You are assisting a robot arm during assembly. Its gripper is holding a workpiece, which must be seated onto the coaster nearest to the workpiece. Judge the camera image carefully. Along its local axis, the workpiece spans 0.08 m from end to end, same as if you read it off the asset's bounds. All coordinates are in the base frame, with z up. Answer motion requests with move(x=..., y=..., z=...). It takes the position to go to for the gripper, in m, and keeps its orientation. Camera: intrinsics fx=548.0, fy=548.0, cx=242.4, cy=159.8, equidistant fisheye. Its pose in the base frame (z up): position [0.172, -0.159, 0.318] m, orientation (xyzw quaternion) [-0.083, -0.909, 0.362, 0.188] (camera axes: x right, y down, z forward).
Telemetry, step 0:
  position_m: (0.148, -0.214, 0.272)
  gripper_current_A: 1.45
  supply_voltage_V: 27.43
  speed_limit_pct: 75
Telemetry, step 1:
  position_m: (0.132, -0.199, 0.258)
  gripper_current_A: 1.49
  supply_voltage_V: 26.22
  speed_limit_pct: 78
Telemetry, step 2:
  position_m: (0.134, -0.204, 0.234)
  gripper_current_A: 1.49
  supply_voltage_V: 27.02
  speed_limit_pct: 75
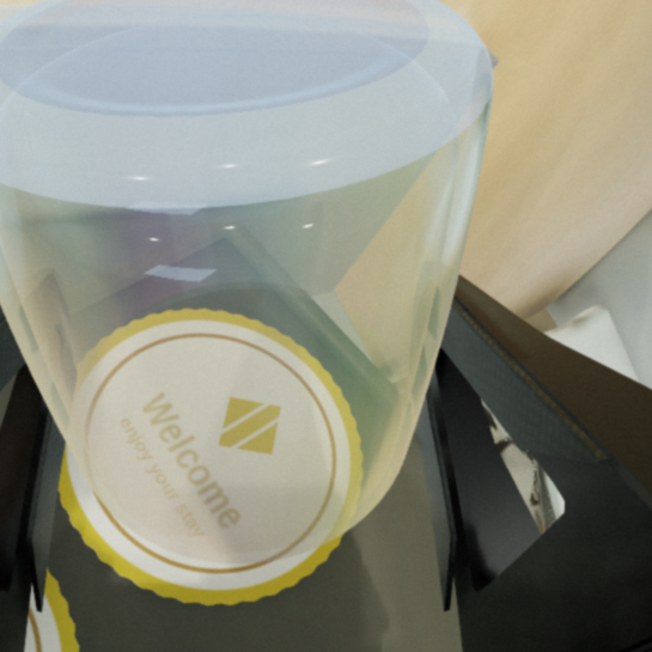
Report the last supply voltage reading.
27.02 V
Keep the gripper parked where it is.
move(x=0.134, y=-0.204, z=0.234)
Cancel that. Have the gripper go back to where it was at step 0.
move(x=0.148, y=-0.214, z=0.272)
